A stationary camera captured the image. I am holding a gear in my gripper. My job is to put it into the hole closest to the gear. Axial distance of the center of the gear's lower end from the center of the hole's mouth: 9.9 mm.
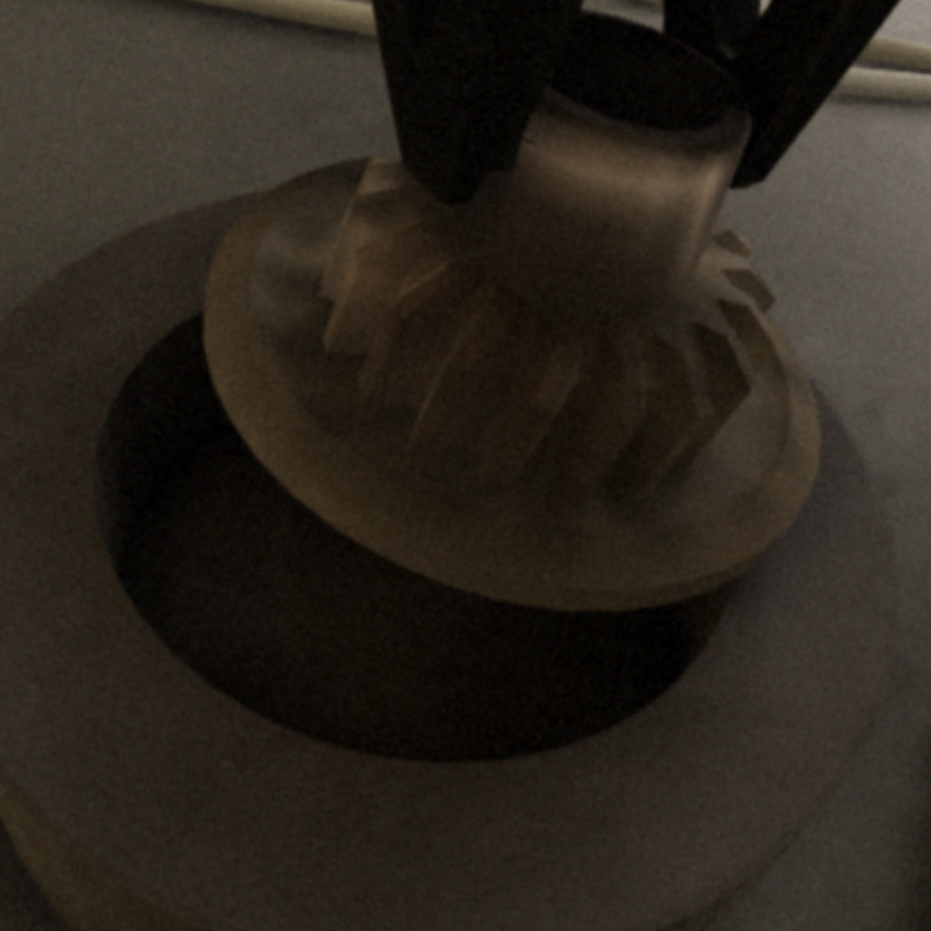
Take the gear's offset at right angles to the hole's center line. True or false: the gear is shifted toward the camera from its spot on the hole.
False
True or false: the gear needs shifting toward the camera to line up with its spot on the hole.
True
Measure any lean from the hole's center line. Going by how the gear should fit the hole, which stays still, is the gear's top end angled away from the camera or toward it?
The top end is angled 2 degrees away from the camera.
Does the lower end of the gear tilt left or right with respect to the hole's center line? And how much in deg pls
Left, 6°
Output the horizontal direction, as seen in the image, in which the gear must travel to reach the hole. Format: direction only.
left
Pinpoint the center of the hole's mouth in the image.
(419, 473)
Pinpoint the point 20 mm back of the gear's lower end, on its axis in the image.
(554, 245)
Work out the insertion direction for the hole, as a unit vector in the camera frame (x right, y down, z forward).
[-0.13, 0.75, 0.65]
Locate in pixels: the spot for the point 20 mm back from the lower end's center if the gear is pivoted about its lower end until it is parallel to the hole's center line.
(537, 246)
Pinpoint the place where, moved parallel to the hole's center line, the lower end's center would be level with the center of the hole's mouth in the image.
(501, 419)
